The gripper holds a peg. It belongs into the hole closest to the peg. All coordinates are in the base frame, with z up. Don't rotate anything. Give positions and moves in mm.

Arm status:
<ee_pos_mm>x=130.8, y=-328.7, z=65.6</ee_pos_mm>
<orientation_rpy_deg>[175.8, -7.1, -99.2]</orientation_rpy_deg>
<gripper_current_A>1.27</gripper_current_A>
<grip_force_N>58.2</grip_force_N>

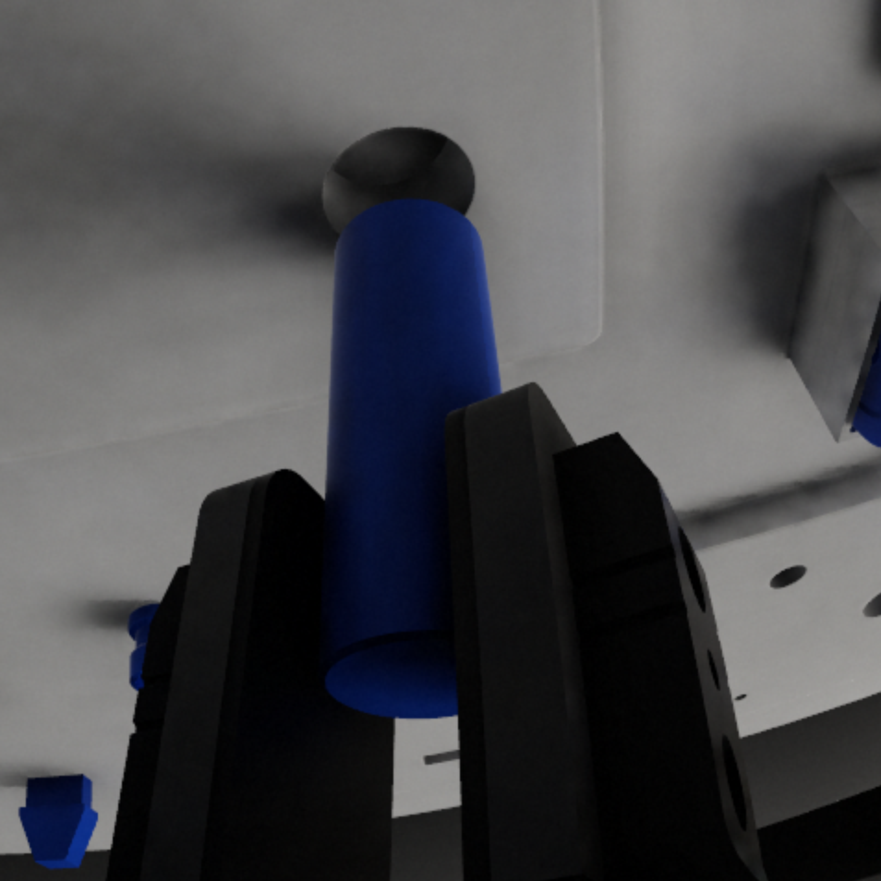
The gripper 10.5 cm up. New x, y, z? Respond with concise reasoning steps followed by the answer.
Now at x=130.8, y=-328.7, z=65.6
Move by x=0.0, y=0.0, z=105.0
x: 130.8 + 0.0 = 130.8
y: -328.7 + 0.0 = -328.7
z: 65.6 + 105.0 = 170.6
Answer: x=130.8, y=-328.7, z=170.6
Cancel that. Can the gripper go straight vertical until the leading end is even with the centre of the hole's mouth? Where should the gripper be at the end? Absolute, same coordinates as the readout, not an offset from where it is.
x=130.8, y=-328.7, z=59.8
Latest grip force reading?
58.2 N
